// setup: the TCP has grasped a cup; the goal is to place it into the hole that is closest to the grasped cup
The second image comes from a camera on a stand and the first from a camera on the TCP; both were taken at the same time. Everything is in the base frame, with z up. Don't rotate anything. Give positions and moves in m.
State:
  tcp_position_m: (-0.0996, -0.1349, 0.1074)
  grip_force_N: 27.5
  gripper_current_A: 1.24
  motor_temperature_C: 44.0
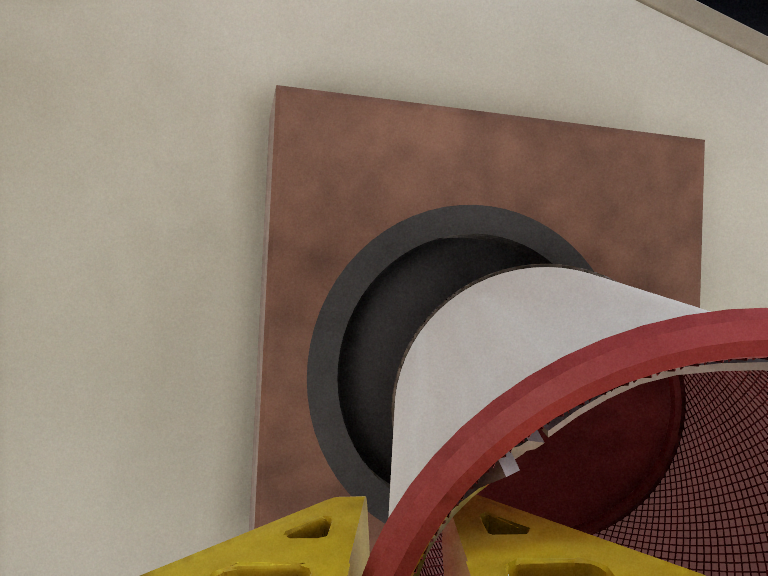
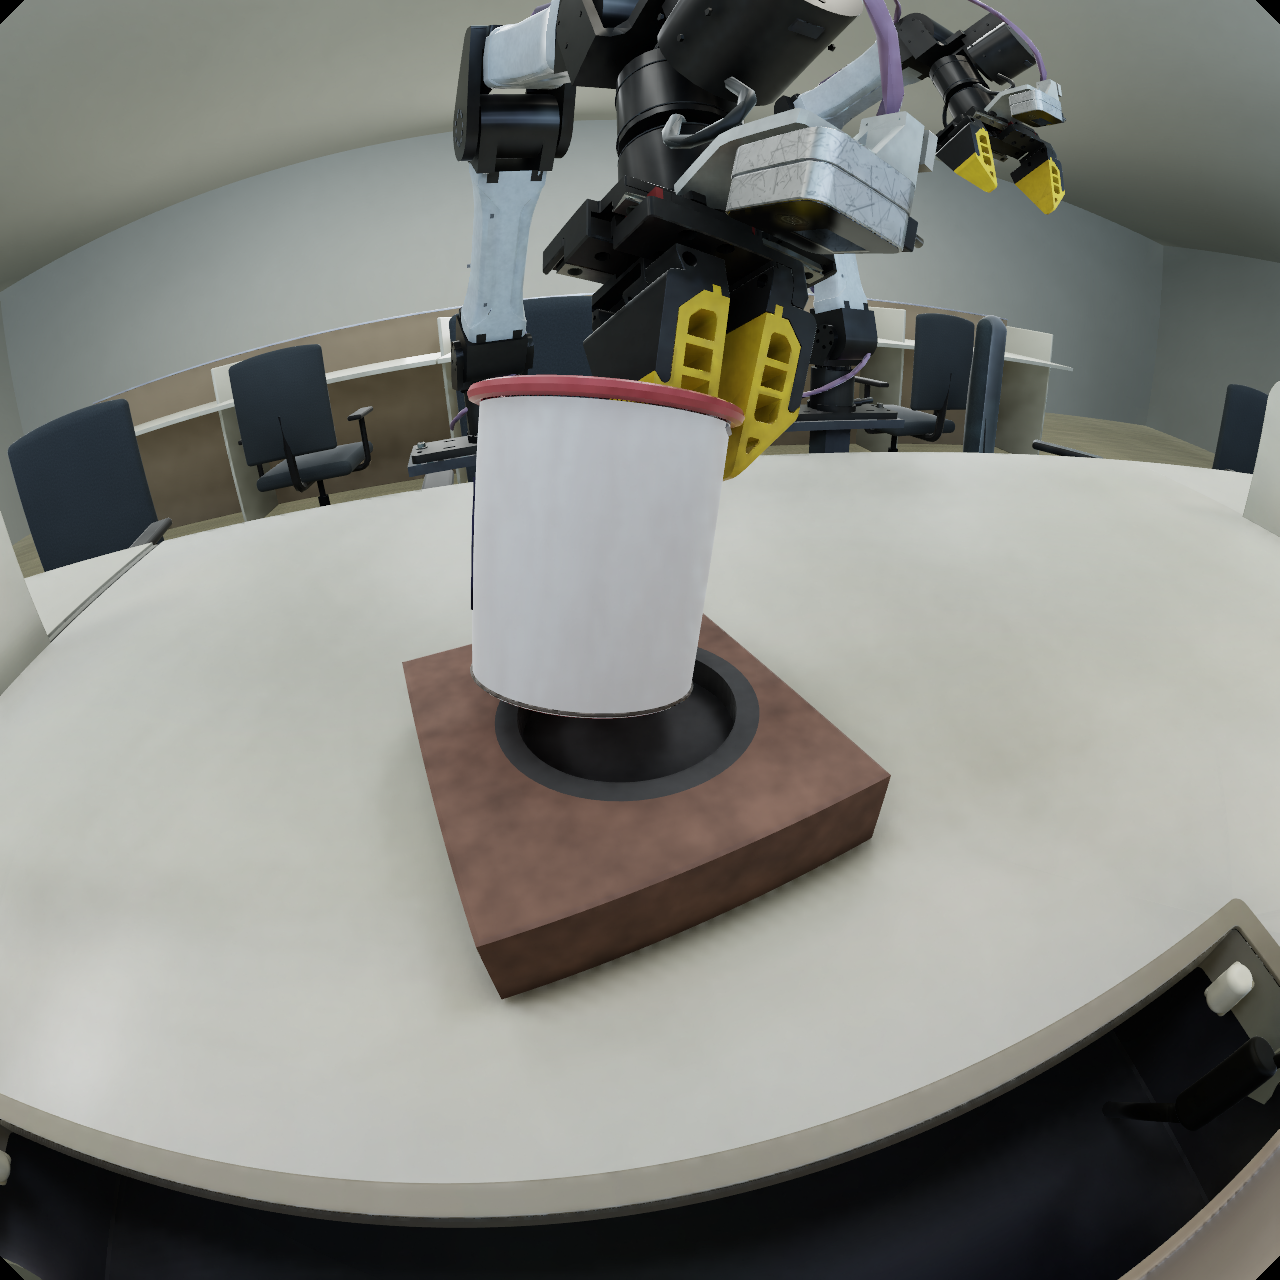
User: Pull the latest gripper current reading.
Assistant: 1.24 A
